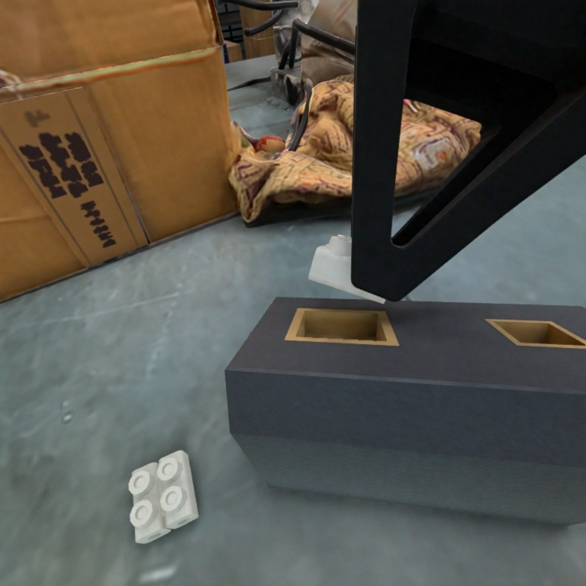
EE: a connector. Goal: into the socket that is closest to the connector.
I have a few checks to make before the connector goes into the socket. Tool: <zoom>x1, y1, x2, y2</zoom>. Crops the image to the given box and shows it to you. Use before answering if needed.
<zoom>270, 210, 440, 380</zoom>
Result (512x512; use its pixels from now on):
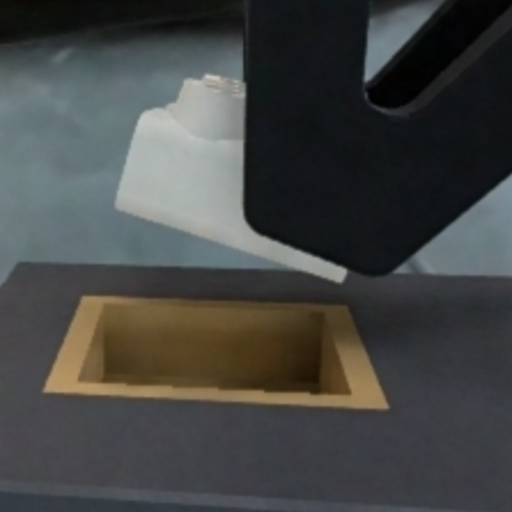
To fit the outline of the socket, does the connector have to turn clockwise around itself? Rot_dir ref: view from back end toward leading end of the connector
no
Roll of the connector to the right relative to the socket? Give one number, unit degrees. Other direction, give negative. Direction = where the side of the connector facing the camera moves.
-10.1
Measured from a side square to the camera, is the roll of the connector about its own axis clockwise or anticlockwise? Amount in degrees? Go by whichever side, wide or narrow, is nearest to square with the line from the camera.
clockwise, 4.4°
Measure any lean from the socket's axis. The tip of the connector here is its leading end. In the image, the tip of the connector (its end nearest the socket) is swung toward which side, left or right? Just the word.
left
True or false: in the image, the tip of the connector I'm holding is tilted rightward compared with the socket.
False
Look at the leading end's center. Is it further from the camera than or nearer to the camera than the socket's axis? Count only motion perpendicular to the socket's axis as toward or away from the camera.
further
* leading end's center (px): (237, 229)
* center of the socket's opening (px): (211, 343)
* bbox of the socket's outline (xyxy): [76, 303, 352, 395]
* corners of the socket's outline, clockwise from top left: (103, 303), (324, 311), (352, 395), (76, 382)
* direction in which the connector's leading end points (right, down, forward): [-0.24, 0.92, 0.30]
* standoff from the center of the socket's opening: 9.5 mm
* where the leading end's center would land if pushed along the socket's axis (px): (234, 311)
